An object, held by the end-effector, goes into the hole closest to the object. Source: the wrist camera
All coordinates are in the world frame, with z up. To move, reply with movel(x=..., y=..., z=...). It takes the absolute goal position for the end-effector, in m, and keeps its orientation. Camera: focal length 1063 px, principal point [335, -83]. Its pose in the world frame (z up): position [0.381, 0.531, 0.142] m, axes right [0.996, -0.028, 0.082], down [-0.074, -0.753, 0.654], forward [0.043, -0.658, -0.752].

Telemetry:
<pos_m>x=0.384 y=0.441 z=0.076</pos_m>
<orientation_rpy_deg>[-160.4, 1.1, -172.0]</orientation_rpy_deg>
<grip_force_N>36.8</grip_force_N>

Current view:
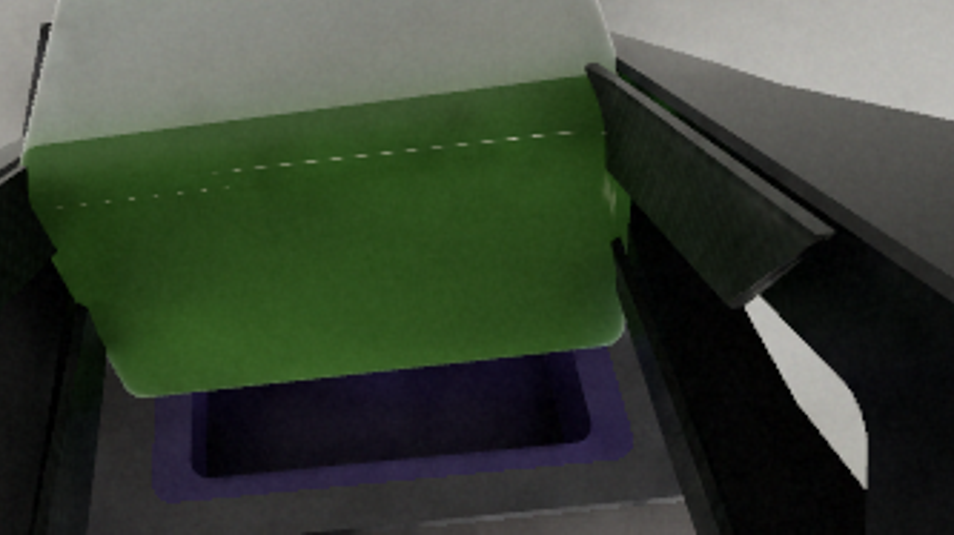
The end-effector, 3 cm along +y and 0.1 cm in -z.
movel(x=0.384, y=0.471, z=0.075)

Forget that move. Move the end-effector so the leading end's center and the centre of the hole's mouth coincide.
movel(x=0.387, y=0.404, z=0.069)
